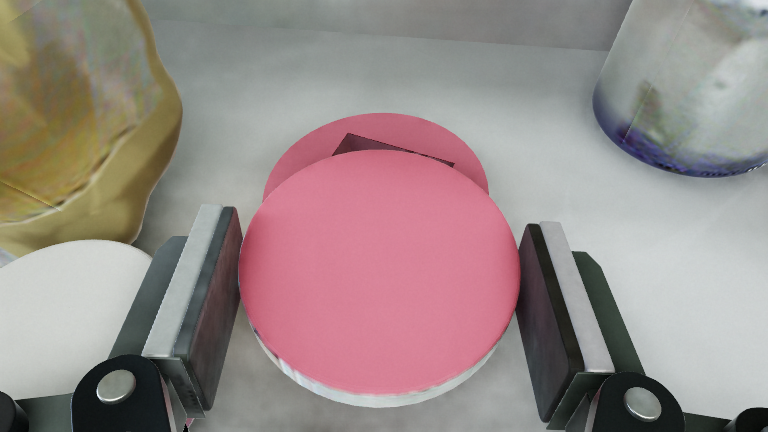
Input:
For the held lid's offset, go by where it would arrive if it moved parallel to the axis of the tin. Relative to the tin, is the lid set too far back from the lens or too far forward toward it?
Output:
Too far forward toward the lens, 30.0 mm.

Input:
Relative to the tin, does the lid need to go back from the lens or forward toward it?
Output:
Back from the lens, 30.0 mm.

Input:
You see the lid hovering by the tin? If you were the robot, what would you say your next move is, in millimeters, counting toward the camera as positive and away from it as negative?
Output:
-30.0 mm

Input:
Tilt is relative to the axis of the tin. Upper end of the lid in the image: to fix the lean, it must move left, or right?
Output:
left

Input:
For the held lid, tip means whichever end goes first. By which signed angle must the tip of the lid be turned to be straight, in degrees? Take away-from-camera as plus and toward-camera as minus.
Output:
-2°

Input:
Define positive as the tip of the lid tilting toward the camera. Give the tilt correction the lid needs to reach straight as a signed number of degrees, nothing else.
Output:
2

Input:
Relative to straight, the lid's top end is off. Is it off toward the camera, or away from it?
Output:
toward
